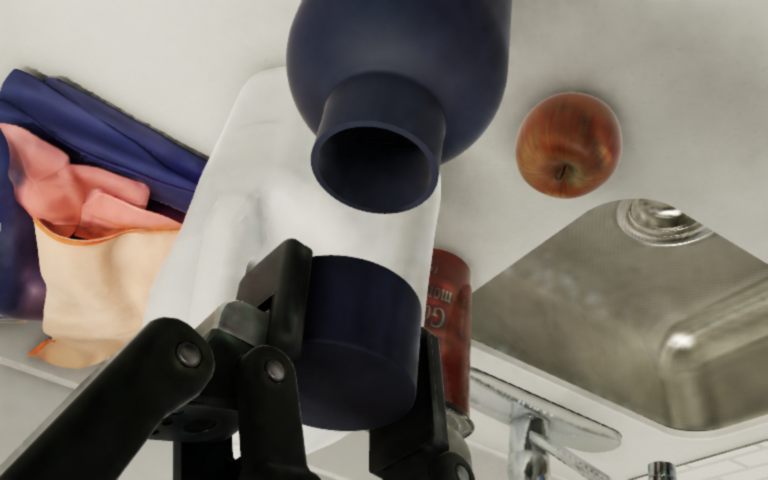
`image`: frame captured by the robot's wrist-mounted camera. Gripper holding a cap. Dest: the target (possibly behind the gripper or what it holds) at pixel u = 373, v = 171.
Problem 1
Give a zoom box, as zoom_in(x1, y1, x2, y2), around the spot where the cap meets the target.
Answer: zoom_in(160, 0, 570, 410)
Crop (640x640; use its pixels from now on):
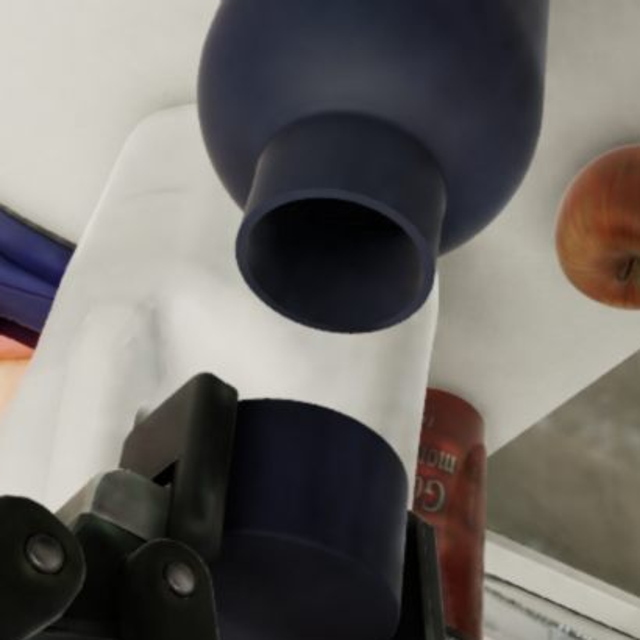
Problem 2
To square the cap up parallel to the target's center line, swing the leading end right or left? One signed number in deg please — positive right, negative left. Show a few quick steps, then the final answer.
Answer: Leading end at x=286, y=477
20 mm back along its center line: x=269, y=576
If it were straight, that would be at x=263, y=580
The difference has a component of 5.0 px right
At about 6.22 px/mm, that's 5.0 / 6.22 = 0.8 mm
Its tail end leans asin(0.8 / 20) = 2° that way, so its leading end points left
So: 2
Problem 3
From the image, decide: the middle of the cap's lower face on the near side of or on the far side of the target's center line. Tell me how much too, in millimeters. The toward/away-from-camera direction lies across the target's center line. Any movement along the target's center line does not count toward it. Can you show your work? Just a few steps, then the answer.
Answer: Leading end at x=286, y=477, target at x=333, y=267
Gap along the axis ≈ 34.3 mm
Pushed straight on, it lands at x=320, y=330
Its miss has a component of 65.0 px to the far side
Scale that way ≈ 3.58 px/mm
Offset = 65.0 / 3.58 = 18.2 mm
So: 18.2 mm to the far side
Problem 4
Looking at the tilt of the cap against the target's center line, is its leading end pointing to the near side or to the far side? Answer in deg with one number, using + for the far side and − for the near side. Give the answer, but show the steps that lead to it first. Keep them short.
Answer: Leading end at x=286, y=477
20 mm back along its center line: x=269, y=576
If it were straight, that would be at x=263, y=580
The difference has a component of 4.9 px to the near side
At about 2.8 px/mm, that's 4.9 / 2.8 = 1.8 mm
Its tail end leans asin(1.8 / 20) = 5° that way, so its leading end points to the far side
So: 5
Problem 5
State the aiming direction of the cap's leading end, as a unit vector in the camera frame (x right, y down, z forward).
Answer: [0.10, -0.72, 0.68]
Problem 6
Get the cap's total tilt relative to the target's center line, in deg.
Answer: 6
